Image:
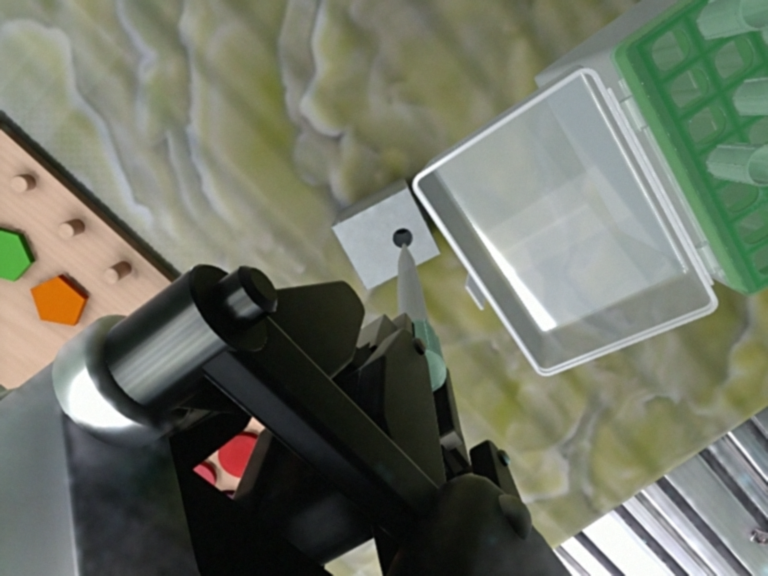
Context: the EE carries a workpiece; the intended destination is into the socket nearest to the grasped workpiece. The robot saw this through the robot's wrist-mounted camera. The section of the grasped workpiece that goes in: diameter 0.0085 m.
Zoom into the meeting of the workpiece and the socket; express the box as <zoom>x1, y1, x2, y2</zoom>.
<zoom>350, 200, 450, 300</zoom>
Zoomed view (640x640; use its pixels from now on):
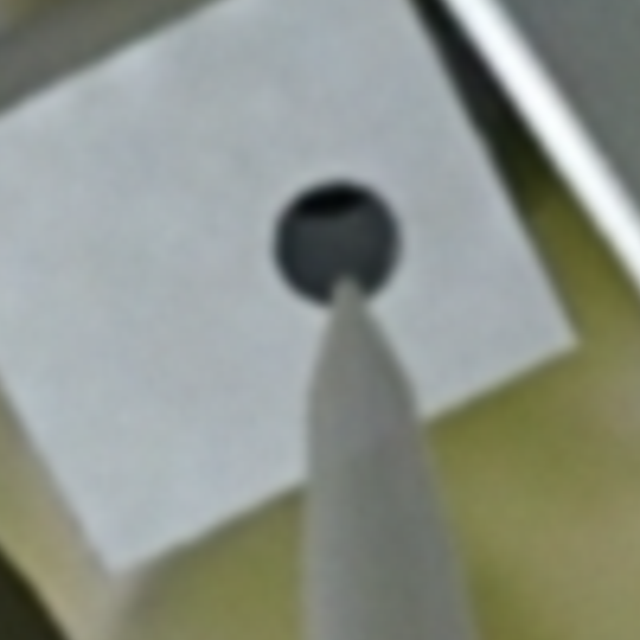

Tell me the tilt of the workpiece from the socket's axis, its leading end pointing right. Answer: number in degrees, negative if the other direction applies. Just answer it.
1

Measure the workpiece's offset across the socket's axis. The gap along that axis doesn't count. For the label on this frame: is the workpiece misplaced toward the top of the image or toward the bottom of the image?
Bottom

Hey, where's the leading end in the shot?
(347,289)

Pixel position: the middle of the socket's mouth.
(337,244)

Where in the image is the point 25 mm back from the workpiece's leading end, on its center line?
(356,363)

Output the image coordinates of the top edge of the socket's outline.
(338,180)

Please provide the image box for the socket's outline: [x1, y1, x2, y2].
[272, 180, 402, 308]

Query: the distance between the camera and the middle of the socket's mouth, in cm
29.5 cm

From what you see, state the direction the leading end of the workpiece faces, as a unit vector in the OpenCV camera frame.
[0.01, -0.32, 0.95]

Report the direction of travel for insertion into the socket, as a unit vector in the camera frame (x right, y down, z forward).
[0.00, -0.31, 0.95]

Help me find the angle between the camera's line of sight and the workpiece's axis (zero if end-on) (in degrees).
14

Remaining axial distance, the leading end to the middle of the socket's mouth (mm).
Unclear when looking along the axis: probably 0 to 16 mm. A side view would help.

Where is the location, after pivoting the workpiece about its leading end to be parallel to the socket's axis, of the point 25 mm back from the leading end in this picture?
(359,360)

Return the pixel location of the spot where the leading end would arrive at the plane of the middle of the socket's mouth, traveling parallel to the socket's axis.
(344,274)

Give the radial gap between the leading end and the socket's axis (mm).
2.7
